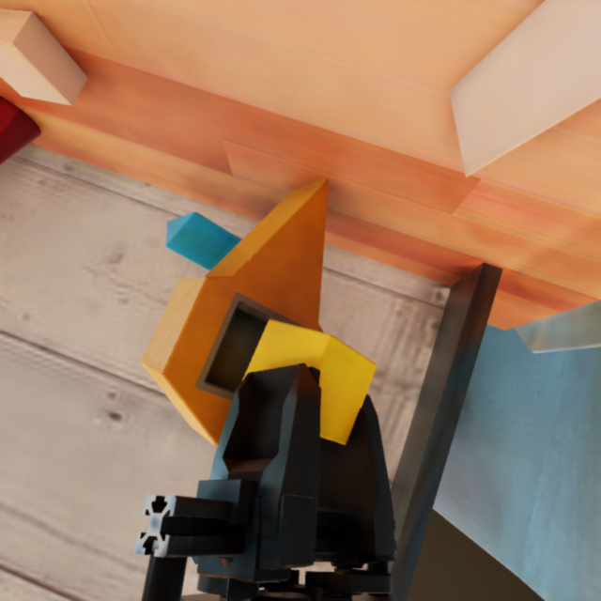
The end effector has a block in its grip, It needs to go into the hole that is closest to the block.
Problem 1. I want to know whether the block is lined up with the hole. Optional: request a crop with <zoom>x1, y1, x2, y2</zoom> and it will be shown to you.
<zoom>120, 240, 380, 500</zoom>
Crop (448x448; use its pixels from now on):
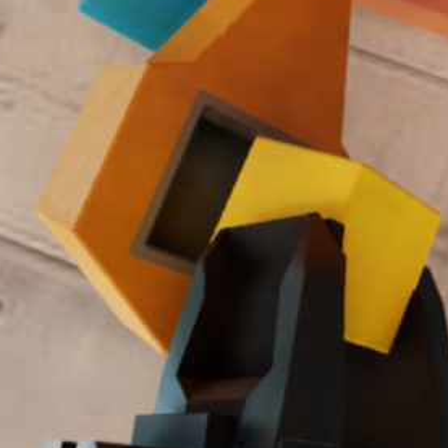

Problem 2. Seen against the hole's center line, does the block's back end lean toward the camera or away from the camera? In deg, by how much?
Away, 12°

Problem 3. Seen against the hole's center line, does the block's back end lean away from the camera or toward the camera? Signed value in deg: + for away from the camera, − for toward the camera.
12
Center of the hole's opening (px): (236, 200)
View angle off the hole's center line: 31°
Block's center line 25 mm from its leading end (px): (363, 258)
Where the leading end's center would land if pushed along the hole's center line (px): (233, 212)

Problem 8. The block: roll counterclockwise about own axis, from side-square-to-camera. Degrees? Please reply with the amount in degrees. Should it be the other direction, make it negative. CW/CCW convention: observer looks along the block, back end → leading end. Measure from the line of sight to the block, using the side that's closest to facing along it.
-3
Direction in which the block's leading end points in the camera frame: [-0.71, -0.13, 0.69]

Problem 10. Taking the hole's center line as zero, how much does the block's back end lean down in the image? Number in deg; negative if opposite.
3
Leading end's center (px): (272, 224)
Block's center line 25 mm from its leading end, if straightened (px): (346, 246)

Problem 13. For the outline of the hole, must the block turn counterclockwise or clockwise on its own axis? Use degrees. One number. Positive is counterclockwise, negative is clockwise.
1
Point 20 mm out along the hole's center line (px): (283, 213)
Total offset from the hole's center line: 2.8 mm
